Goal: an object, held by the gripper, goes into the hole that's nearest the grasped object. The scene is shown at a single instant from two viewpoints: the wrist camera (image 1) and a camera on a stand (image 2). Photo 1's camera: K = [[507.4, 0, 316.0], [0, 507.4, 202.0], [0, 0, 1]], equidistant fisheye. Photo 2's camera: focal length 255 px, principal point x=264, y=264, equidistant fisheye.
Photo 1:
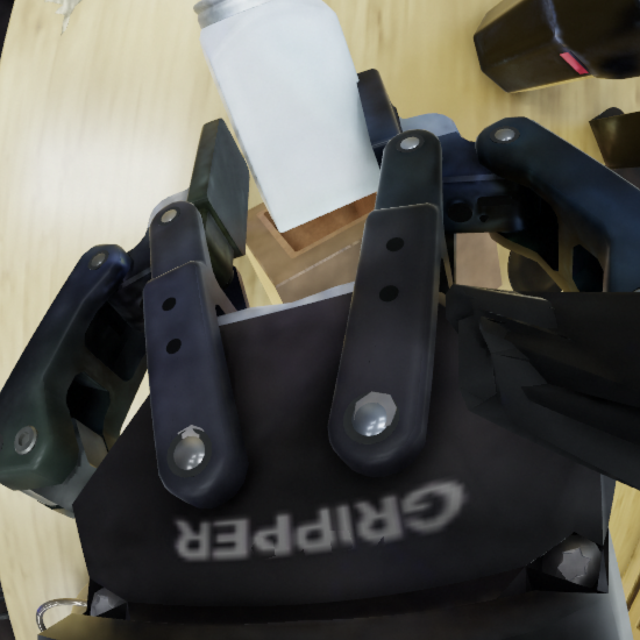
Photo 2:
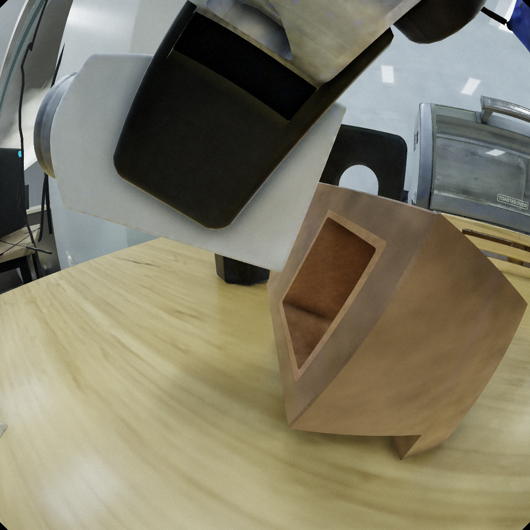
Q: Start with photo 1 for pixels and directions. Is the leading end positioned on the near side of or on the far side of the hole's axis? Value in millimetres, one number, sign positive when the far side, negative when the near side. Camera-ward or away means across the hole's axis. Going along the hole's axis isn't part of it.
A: -24

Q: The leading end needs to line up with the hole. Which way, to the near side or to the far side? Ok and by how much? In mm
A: Far side, 24 mm

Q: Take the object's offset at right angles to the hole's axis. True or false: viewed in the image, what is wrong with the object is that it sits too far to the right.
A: True

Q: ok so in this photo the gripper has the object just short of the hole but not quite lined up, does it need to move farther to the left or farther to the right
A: farther to the left

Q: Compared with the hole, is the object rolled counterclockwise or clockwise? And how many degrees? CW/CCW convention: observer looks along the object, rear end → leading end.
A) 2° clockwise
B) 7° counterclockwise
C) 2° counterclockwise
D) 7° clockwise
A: D

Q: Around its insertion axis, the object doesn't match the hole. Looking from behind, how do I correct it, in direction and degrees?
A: Counter-clockwise by 7°

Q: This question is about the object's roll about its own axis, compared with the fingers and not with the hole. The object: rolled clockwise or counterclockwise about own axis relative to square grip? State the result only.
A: Counterclockwise

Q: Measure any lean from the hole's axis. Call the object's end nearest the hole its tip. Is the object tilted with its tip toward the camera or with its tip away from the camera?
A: It's tilted 7° with its tip toward the camera.
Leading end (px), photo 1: x=322, y=192
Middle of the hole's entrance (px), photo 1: x=321, y=208
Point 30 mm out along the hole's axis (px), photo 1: x=294, y=135
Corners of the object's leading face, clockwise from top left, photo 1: x=262, y=199, x=355, y=159, x=393, y=185, x=280, y=234
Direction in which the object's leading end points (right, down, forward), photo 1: [0.33, 0.87, 0.36]
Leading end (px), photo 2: x=302, y=180
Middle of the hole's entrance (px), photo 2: x=316, y=283
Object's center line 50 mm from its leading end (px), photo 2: x=113, y=130
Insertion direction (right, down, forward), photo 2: [0.90, 0.37, 0.20]
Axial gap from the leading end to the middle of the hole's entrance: 18 mm
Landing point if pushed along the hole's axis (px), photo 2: x=362, y=213
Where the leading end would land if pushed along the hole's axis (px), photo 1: x=339, y=239
